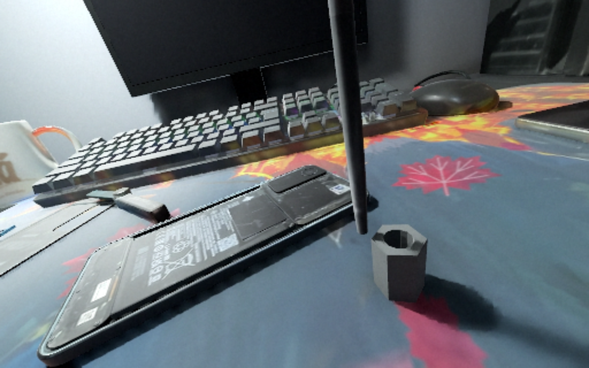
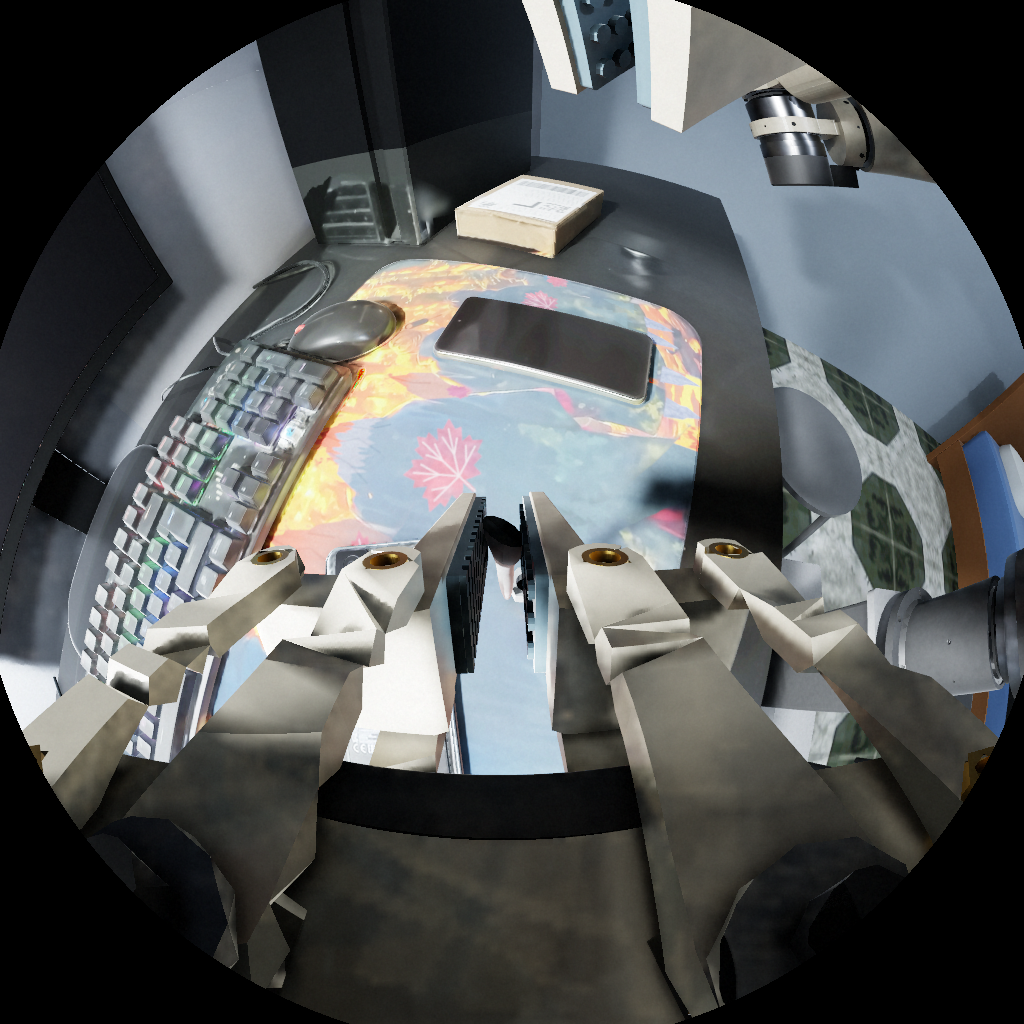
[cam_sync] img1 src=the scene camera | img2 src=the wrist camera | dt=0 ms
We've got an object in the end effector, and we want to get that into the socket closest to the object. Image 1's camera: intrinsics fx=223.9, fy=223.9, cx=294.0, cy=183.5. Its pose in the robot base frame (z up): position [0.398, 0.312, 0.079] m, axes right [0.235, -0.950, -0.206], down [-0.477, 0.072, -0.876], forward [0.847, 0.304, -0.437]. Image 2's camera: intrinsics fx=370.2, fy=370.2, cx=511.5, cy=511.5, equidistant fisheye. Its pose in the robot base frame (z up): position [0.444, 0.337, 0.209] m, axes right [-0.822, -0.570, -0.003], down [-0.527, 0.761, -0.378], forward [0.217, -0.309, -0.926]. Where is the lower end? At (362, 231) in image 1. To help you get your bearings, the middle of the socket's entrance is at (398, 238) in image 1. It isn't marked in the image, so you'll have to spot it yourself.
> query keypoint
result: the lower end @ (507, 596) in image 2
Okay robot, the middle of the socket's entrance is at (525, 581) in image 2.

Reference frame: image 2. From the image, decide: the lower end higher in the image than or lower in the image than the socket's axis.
lower

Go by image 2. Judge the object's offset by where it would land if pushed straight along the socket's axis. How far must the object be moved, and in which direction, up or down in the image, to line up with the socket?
7.3 mm up

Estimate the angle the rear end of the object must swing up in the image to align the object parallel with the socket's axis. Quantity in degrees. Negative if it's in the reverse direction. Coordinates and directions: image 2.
0

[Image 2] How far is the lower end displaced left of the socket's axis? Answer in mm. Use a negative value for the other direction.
9.0

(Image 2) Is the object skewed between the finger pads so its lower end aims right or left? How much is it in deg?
0°

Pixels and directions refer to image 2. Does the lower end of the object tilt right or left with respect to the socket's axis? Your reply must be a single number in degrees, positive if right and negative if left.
0
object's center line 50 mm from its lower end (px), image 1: (348, 79)
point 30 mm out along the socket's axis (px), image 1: (397, 153)
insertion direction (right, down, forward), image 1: [0.21, 0.88, 0.44]
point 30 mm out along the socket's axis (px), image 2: (527, 568)
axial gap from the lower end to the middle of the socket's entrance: 0.5 mm
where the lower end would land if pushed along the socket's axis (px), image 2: (507, 596)
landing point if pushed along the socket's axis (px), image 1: (362, 232)

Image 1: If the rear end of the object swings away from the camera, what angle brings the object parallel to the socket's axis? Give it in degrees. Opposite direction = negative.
0
